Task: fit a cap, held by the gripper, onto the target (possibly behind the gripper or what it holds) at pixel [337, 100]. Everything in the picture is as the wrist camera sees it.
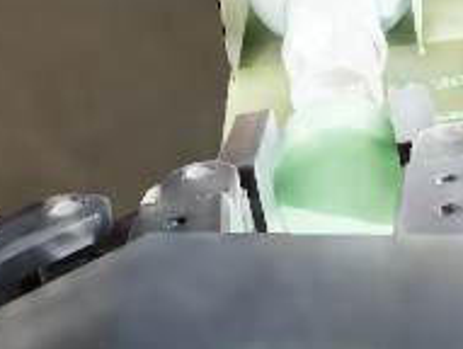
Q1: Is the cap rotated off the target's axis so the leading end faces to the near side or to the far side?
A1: Far side
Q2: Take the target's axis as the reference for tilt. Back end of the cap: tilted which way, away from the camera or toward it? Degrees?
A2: Toward the camera, 18°
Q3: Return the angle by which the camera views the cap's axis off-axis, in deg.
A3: 19°
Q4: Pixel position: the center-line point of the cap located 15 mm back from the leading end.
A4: (340, 179)
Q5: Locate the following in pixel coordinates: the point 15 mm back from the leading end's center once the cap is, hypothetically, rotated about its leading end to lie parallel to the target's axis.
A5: (342, 201)
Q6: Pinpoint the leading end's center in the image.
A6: (339, 153)
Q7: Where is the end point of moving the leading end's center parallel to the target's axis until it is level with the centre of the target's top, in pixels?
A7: (336, 101)
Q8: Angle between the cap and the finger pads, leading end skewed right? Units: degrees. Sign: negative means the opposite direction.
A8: 0
